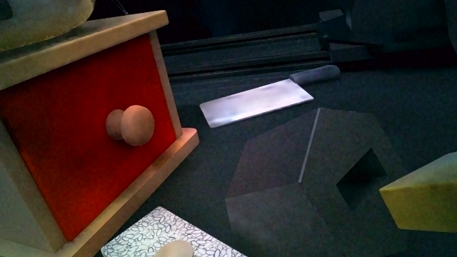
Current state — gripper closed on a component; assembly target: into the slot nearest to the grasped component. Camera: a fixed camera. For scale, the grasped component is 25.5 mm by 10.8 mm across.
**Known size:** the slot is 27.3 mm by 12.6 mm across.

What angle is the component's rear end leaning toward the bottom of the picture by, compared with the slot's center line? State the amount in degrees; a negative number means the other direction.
+1
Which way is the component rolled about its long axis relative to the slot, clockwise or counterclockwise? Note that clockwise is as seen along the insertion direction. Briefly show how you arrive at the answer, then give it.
Across its leading end, its midline runs from (413, 171) to (433, 208)
Matched to the slot, that would run from (410, 172) to (436, 206)
So it's rolled about 11° clockwise
So: Clockwise
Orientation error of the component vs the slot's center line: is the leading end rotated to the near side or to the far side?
Far side
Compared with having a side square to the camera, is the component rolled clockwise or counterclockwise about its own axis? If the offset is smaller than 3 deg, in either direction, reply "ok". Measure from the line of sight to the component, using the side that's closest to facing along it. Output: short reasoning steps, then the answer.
Across its leading end, its midline runs from (413, 171) to (433, 208)
Square to the camera, that would run from (418, 169) to (428, 210)
So it's rolled about 19° counterclockwise
So: Counterclockwise
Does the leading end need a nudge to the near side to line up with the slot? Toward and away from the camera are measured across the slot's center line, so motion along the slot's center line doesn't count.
No
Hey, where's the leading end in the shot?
(423, 189)
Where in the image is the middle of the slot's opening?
(363, 179)
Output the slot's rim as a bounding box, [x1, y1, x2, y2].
[335, 147, 387, 216]
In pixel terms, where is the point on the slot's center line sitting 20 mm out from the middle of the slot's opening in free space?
(417, 169)
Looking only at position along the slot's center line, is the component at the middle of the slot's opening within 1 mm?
No
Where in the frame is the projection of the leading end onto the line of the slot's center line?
(441, 165)
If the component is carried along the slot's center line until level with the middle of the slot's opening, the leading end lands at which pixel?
(343, 200)
